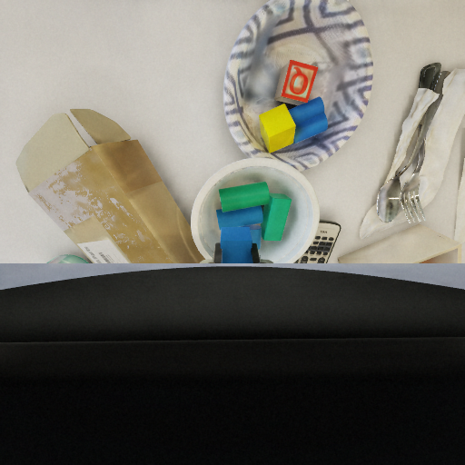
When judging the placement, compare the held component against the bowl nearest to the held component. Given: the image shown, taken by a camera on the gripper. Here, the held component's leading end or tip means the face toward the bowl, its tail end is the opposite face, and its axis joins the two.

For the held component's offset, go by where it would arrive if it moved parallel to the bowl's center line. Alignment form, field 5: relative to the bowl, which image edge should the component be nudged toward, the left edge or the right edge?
Right edge

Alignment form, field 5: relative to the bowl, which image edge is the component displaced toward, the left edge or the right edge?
Left edge

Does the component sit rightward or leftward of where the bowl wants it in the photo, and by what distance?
Leftward, 28.5 mm

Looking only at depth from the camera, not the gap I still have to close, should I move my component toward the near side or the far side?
Toward the near side.
